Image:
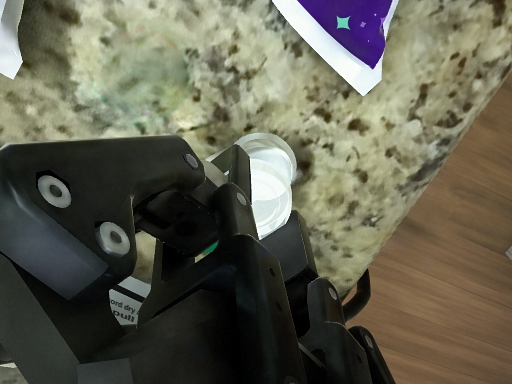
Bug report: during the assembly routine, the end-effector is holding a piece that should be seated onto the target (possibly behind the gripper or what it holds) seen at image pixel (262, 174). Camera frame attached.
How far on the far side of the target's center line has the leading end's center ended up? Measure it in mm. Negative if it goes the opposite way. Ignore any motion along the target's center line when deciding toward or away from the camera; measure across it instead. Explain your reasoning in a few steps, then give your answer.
Leading end at [249, 196], target at [262, 174]
Gap along the axis ≈ 22.3 mm
Pushed straight on, it lands at [248, 171]
Its miss has a component of 4.5 px nearer to the camera
Scale that way ≈ 2.11 px/mm
Offset = 4.5 / 2.11 = 2.1 mm
Answer: -2.1
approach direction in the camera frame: [-0.05, -0.47, 0.88]
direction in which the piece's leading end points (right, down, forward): [0.02, -0.51, 0.86]
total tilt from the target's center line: 5°
